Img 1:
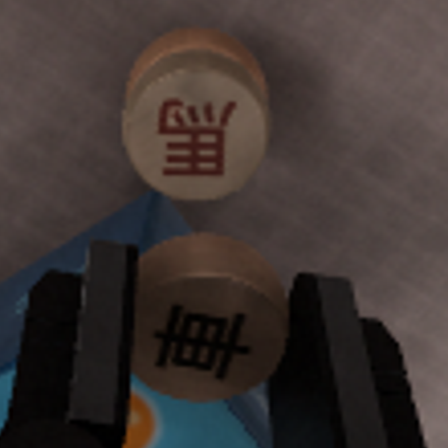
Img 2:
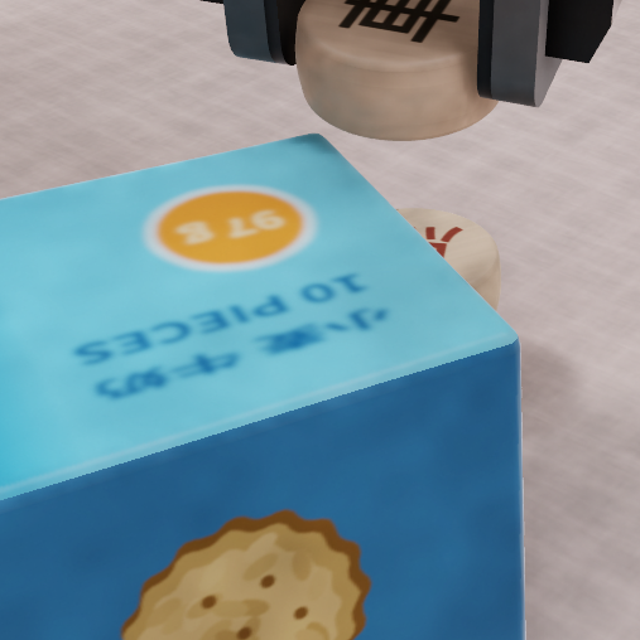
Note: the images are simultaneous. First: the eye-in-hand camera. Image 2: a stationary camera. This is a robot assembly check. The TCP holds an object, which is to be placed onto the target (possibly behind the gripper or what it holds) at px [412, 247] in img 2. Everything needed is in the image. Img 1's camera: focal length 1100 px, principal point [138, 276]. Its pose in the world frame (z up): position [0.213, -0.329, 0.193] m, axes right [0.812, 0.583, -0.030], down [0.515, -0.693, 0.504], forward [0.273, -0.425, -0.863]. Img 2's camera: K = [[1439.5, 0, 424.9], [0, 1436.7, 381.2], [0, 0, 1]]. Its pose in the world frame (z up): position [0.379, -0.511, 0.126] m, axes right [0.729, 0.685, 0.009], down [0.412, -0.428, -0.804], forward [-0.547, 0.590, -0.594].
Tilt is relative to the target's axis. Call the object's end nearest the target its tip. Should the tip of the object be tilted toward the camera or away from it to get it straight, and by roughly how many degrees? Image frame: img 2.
Toward the camera, 6.5°
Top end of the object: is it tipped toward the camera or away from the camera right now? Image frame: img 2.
toward
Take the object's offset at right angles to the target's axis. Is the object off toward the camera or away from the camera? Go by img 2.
toward the camera
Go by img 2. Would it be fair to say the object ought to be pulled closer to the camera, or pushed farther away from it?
pushed
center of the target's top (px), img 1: [196, 138]
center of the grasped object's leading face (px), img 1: [201, 297]
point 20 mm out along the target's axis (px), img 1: [198, 190]
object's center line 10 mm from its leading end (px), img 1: [202, 340]
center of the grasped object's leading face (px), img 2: [403, 88]
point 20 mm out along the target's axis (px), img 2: [413, 118]
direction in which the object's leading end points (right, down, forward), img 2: [0.00, 0.73, 0.68]
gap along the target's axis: 30.1 mm
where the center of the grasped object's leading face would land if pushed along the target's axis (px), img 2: [403, 297]
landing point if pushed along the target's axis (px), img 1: [197, 207]
